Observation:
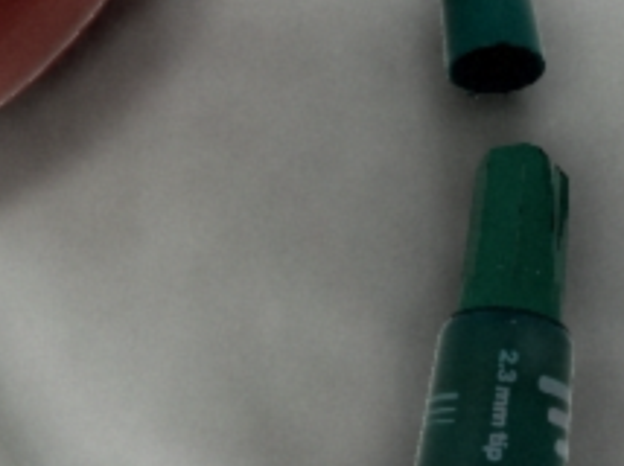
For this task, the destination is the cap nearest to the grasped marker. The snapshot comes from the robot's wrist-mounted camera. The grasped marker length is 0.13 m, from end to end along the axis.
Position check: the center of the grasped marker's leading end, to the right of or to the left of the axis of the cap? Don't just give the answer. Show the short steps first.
Leading end at (523, 172), cap at (495, 70)
Gap along the axis ≈ 20.1 mm
Pushed straight in, it lands at (509, 70)
Its miss has a component of 14.0 px right
Scale that way ≈ 5.56 px/mm
Offset = 14.0 / 5.56 = 2.5 mm
=> right
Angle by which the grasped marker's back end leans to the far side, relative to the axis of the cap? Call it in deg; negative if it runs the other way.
-16
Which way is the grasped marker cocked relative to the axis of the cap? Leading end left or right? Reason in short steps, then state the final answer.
Leading end at (523, 172)
30 mm back along its center line: (506, 340)
If it were straight, that would be at (541, 351)
The difference has a component of 32.8 px left
At about 6.62 px/mm, that's 32.8 / 6.62 = 5.0 mm
Its back end leans asin(5.0 / 30) = 10° that way, so its leading end points right
=> right
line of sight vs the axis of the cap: 59°
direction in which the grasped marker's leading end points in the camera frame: [0.16, -0.91, 0.39]
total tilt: 18°
